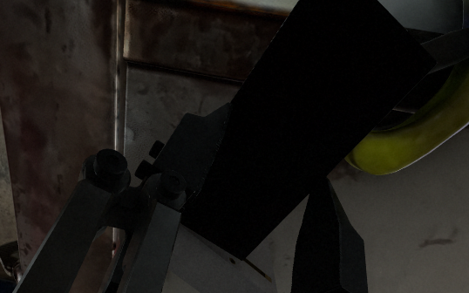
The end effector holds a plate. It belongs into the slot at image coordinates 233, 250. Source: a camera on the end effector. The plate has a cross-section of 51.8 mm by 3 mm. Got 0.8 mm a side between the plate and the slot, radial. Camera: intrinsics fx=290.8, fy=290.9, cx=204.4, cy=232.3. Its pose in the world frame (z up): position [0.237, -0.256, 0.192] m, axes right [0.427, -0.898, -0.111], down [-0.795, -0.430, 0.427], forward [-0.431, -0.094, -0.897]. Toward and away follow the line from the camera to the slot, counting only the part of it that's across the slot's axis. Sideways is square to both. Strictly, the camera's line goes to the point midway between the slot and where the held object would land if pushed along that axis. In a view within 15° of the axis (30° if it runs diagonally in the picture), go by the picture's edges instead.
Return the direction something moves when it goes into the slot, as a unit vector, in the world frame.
[-0.97, 0.24, 0.00]
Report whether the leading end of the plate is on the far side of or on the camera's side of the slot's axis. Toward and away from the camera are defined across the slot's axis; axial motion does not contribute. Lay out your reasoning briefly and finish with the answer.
Leading end at (202, 235), slot at (233, 250)
Gap along the axis ≈ 5.3 mm
Pushed straight in, it lands at (195, 242)
Its miss has a component of 20.4 px towards the camera
Scale that way ≈ 0.71 px/mm
Offset = 20.4 / 0.71 = 28.7 mm
=> camera's side
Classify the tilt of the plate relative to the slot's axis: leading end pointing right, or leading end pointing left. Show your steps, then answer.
Leading end at (202, 235)
50 mm back along its center line: (266, 157)
If it were straight, that would be at (272, 160)
The difference has a component of 5.6 px left
At about 2.28 px/mm, that's 5.6 / 2.28 = 2.5 mm
Its back end leans asin(2.5 / 50) = 3° that way, so its leading end points right
=> right
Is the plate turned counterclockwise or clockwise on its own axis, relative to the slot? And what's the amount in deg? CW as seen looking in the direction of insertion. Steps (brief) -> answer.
Across its leading end, its midline runs from (158, 208) to (242, 259)
Matched to the slot, that would run from (160, 206) to (242, 262)
So it's rolled about 6° counterclockwise
=> 6° counterclockwise
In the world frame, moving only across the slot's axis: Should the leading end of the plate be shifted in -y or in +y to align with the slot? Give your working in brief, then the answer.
Move right ≈ 17.9 mm, along [-0.23, -0.93, 0.28]
Move away from the camera ≈ 28.6 mm, along [-0.07, -0.27, -0.96]
y: 17.9 × -0.93 + 28.6 × -0.27 = -24.4 mm
=> -y
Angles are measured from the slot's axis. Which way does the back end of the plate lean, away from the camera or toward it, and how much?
Toward the camera, 6 degrees.
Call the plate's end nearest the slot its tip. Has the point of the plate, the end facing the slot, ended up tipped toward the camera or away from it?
Away from it
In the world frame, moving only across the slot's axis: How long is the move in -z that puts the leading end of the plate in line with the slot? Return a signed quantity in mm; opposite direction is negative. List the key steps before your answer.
Move right ≈ 17.9 mm, along [-0.23, -0.93, 0.28]
Move away from the camera ≈ 28.6 mm, along [-0.07, -0.27, -0.96]
z: 17.9 × 0.28 + 28.6 × -0.96 = -22.4 mm
=> 22.4
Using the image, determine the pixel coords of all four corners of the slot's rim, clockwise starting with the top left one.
(199, 221), (264, 273), (265, 277), (198, 224)
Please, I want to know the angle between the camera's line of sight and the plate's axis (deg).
60
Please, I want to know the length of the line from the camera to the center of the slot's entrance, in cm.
17.8 cm
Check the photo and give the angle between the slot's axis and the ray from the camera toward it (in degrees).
68
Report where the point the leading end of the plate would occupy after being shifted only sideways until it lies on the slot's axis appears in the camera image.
(238, 244)
